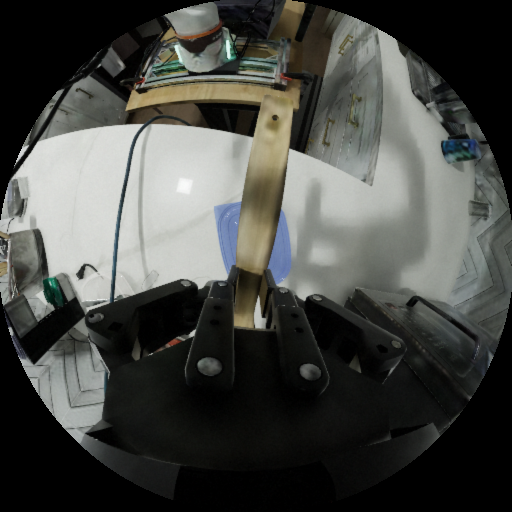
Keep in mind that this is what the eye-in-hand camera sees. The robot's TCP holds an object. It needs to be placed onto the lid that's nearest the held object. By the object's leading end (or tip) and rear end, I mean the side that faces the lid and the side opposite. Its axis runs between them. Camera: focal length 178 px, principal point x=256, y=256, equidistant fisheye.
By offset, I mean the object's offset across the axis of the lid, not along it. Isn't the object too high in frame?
Yes
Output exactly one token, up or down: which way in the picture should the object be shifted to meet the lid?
down
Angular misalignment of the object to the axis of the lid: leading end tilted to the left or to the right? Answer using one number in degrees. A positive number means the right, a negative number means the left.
+1
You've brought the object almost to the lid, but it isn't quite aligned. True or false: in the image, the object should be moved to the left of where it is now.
False
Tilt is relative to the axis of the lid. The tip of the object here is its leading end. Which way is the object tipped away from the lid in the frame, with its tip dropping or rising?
rising
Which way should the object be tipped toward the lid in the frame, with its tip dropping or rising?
dropping
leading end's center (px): x=244, y=271
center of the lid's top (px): x=255, y=246
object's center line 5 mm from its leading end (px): x=244, y=273
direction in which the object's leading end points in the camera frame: [-0.02, -0.35, 0.94]
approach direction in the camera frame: [-0.05, -0.26, 0.96]
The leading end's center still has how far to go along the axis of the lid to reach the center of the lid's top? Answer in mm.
Hard to tell from nearly end-on: probably 146 to 178 mm. A side view would settle it.
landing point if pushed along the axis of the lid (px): x=246, y=236
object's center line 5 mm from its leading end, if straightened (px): x=244, y=273
